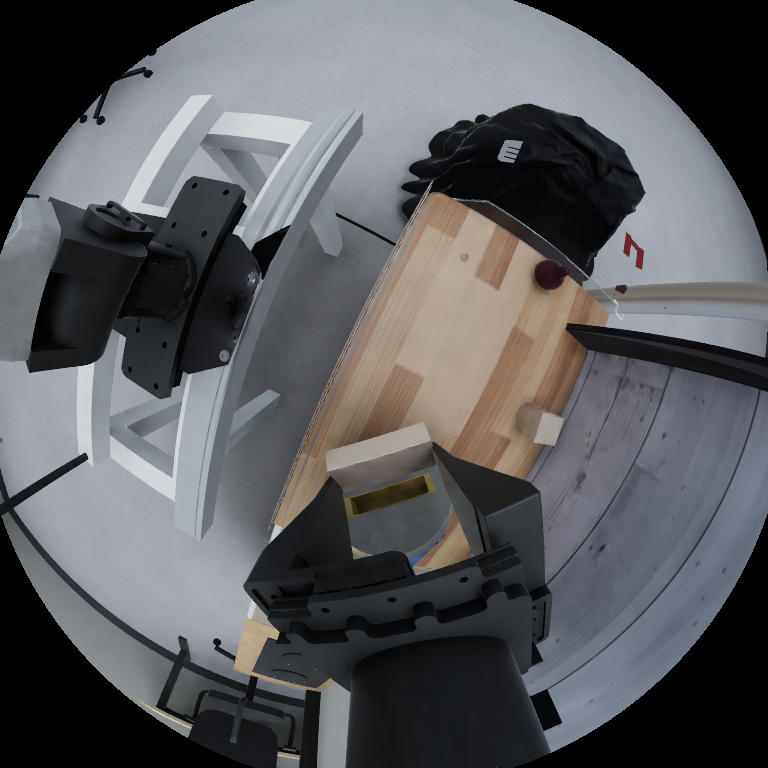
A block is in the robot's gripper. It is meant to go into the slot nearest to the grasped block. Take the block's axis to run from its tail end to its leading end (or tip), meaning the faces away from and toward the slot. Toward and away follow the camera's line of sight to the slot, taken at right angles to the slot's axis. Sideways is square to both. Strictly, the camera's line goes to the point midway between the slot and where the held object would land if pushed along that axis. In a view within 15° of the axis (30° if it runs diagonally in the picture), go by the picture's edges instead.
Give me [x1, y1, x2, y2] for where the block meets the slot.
[290, 350, 490, 550]
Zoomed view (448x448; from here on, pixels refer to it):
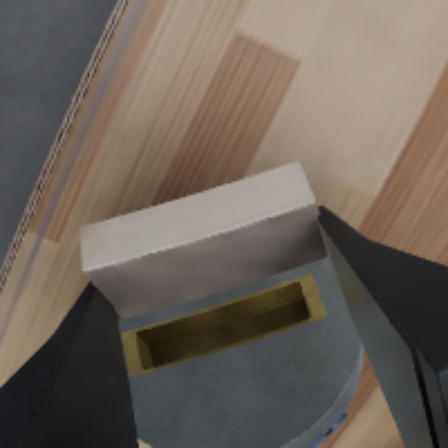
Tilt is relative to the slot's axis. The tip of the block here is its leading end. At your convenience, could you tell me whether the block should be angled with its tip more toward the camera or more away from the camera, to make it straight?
Away
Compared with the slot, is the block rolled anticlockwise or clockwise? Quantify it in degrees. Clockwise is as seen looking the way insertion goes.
1° clockwise
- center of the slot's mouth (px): (221, 327)
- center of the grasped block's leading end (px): (218, 271)
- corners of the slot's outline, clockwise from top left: (134, 332), (299, 280), (313, 318), (142, 370)
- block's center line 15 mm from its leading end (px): (205, 244)
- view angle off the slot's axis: 23°
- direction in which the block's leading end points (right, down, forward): [0.23, 0.71, 0.67]
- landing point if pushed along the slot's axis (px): (246, 324)
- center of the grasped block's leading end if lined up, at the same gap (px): (188, 274)
